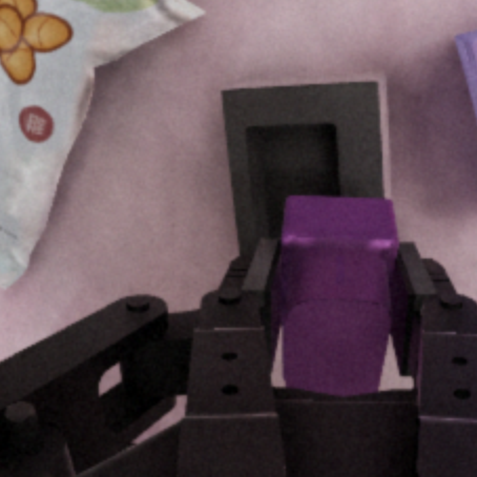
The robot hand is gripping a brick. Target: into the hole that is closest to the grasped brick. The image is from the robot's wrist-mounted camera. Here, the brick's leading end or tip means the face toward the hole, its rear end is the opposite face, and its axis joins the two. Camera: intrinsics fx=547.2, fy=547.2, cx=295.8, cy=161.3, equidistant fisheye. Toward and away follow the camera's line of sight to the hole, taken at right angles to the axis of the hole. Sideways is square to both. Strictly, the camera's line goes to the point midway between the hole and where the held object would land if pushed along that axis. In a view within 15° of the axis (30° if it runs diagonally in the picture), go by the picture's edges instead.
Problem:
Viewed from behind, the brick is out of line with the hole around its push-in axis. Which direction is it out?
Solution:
Clockwise

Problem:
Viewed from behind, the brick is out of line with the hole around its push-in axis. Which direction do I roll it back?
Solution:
Counterclockwise

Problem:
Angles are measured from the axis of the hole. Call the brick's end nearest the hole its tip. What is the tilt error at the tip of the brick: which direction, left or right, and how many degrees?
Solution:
Left, 15°

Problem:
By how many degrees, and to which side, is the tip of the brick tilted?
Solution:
15° to the left

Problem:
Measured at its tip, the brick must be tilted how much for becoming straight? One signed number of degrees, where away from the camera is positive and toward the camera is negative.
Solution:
+12°

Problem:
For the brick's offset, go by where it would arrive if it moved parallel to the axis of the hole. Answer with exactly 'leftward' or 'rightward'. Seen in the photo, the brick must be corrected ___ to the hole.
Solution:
leftward

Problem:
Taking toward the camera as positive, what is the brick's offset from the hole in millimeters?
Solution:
-4 mm

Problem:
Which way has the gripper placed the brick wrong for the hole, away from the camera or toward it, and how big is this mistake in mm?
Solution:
Away from the camera, 4 mm.
